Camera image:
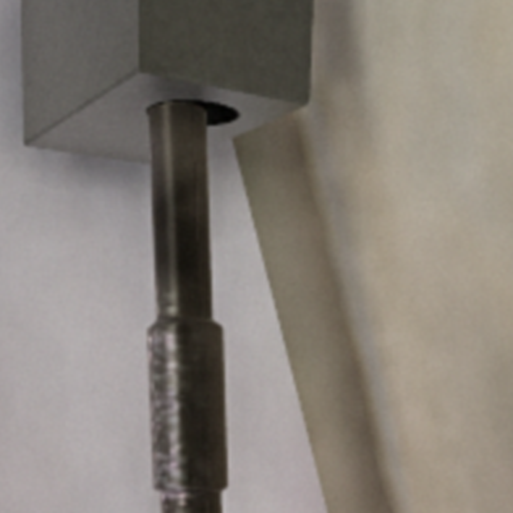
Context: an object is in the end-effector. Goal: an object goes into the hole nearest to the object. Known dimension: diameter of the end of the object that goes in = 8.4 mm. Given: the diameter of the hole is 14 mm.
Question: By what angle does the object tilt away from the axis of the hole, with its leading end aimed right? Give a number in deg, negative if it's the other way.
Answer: -3
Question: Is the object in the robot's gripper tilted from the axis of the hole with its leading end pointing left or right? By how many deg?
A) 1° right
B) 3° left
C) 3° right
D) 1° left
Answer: B
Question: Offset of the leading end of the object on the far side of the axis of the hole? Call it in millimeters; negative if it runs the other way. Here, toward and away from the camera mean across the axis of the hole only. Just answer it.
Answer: -6.4
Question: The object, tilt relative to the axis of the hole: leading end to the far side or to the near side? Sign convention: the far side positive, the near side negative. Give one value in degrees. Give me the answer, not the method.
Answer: 4
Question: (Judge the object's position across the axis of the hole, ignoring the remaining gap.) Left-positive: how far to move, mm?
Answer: -2.3 mm
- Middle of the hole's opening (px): [192, 113]
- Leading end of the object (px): [177, 111]
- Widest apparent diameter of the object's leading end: 59 px
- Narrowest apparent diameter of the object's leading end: 21 px
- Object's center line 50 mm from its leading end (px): [189, 465]
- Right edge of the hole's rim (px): [240, 115]
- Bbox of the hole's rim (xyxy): [145, 99, 239, 126]
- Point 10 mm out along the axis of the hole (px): [191, 185]
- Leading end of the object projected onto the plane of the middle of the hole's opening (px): [177, 100]
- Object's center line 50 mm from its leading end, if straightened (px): [173, 464]
